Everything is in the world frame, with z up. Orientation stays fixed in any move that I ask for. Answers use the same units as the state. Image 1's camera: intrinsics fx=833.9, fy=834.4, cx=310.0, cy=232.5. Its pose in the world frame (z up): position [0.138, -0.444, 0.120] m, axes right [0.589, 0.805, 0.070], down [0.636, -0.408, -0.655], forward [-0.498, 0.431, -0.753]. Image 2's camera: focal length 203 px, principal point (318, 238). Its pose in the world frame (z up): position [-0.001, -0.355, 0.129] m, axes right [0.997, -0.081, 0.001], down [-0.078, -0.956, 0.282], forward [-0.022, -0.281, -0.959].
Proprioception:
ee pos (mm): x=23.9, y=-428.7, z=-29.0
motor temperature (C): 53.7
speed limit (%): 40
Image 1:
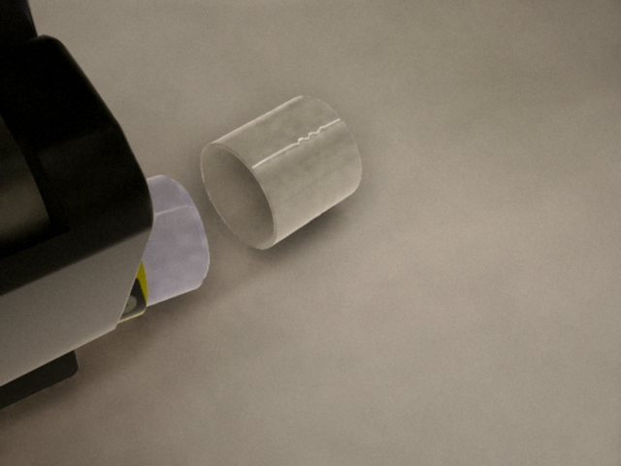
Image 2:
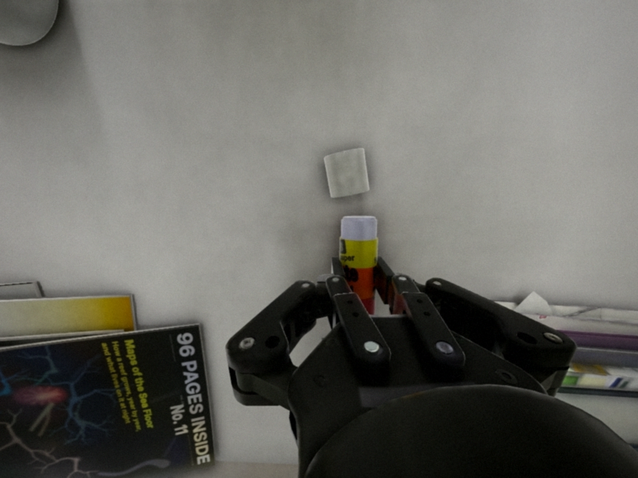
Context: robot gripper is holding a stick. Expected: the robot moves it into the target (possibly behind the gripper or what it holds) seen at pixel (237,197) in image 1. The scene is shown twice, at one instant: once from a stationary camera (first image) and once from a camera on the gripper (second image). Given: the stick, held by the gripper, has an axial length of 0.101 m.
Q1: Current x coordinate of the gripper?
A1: 23.9

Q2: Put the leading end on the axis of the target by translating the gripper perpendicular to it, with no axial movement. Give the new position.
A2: x=20.4, y=-429.1, z=-33.5
